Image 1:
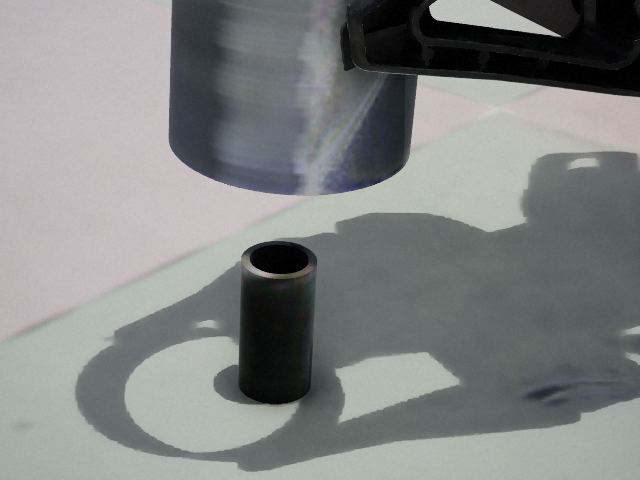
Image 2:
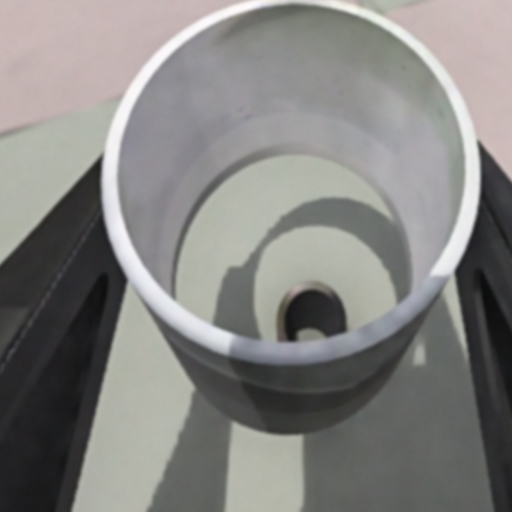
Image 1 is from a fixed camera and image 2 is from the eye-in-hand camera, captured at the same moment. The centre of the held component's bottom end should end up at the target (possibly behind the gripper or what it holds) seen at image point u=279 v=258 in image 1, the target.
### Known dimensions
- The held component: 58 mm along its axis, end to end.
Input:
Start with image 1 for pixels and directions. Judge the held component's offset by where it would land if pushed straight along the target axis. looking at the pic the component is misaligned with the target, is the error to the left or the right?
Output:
to the right
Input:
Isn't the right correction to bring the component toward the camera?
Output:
No
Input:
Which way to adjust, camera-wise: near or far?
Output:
Far.
